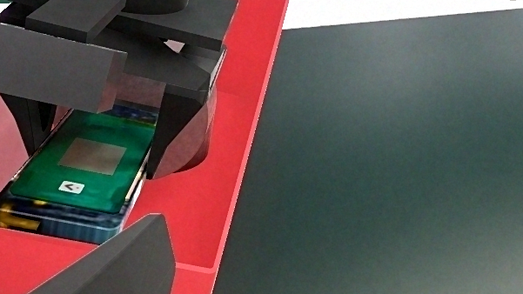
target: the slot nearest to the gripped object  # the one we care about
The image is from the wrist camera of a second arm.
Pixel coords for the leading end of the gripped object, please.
(125, 113)
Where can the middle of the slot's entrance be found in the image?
(130, 114)
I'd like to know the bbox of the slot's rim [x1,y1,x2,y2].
[79, 91, 181, 137]
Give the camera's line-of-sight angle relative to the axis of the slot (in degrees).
26.3°
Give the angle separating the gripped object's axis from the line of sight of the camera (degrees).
31.9°
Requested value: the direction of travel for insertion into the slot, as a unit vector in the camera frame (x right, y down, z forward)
[-0.12, -0.27, 0.95]
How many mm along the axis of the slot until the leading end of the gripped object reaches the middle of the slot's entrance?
6.0 mm
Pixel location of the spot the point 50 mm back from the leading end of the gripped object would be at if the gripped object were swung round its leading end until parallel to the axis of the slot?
(98, 148)
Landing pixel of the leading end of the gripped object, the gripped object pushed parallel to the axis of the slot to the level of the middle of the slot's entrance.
(128, 110)
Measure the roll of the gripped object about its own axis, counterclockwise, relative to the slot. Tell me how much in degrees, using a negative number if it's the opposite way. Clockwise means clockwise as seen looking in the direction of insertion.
-0.9
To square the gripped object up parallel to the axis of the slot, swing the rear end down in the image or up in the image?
up
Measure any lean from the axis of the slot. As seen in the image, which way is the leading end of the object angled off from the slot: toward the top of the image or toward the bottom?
top
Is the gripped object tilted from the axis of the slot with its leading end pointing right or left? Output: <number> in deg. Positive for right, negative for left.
1.3
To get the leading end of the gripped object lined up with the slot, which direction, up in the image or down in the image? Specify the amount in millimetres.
down, 3.1 mm
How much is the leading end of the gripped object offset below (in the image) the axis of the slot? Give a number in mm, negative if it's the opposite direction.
-3.1
